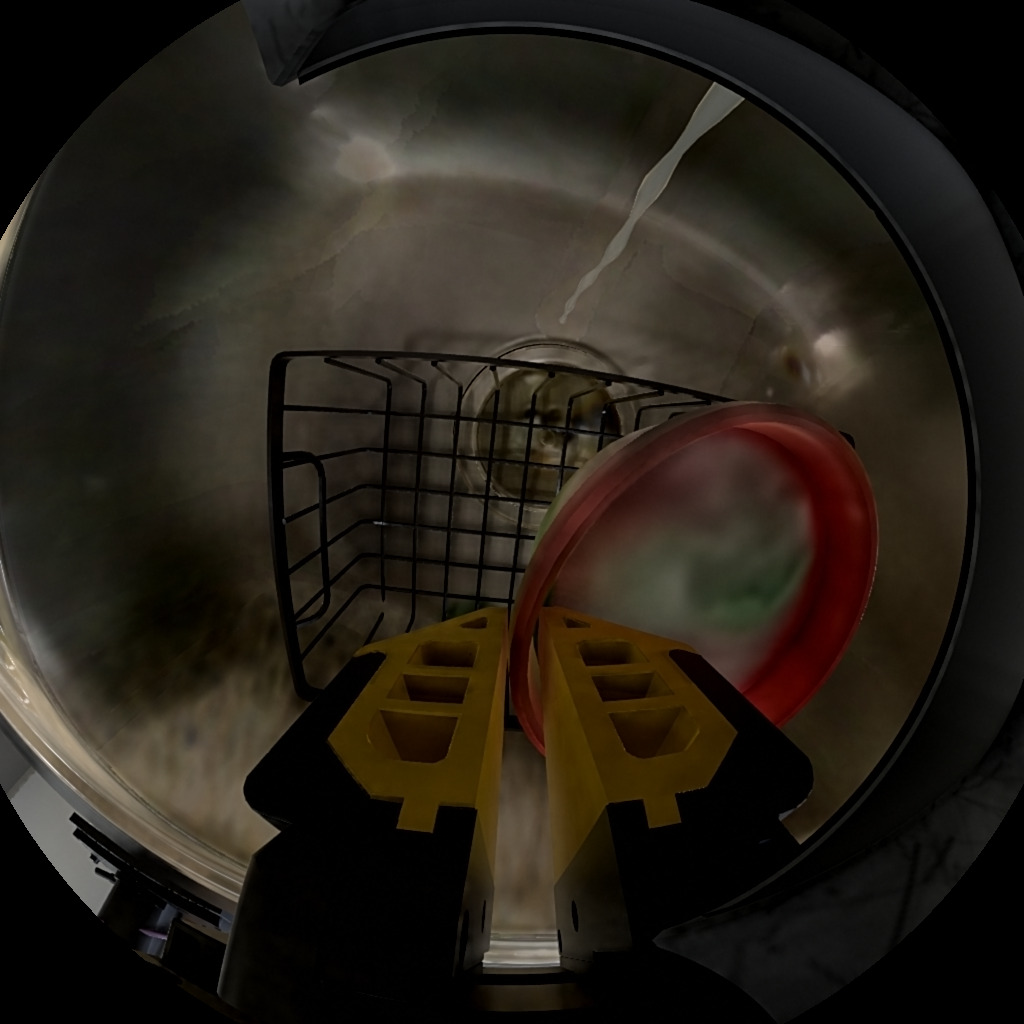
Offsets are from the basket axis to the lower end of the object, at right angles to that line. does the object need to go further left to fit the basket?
yes
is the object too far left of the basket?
no
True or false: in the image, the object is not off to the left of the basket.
True
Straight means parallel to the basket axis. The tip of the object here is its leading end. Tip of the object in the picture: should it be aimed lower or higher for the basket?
lower
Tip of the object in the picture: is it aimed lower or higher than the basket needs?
higher
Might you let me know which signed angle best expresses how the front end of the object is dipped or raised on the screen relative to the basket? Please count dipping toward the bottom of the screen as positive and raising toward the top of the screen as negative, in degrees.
-2°
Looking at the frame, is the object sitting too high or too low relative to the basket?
Too high
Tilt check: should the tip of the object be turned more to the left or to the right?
right
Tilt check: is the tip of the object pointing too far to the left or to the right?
left
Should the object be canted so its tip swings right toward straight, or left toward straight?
Right
